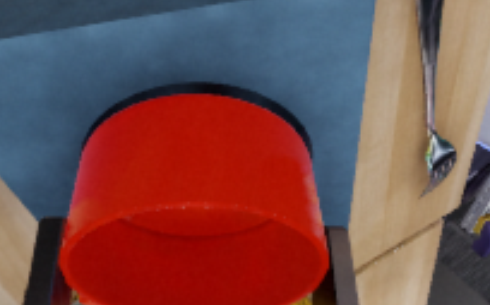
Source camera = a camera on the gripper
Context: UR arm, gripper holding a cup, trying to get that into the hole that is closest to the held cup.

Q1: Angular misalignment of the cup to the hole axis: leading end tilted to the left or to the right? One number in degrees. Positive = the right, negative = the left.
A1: +1
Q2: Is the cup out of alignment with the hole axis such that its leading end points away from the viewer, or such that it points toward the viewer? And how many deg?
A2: Toward, 1°
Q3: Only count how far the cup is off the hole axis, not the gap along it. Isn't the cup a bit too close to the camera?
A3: Yes
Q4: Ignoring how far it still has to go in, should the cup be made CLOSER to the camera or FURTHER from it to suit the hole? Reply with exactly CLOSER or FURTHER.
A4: FURTHER
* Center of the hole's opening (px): (198, 171)
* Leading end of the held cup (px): (197, 174)
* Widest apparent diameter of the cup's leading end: 227 px
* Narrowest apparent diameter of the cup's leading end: 141 px
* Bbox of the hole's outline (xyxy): [81, 82, 313, 231]
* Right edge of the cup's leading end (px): (307, 174)
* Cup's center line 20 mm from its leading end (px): (196, 228)
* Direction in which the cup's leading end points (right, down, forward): [-0.02, -0.84, 0.55]
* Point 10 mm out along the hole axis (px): (198, 195)
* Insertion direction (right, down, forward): [-0.04, -0.83, 0.56]
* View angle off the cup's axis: 53°
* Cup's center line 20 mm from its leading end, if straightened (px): (198, 227)
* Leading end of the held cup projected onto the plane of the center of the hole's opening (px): (197, 163)
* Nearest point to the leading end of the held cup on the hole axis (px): (198, 182)
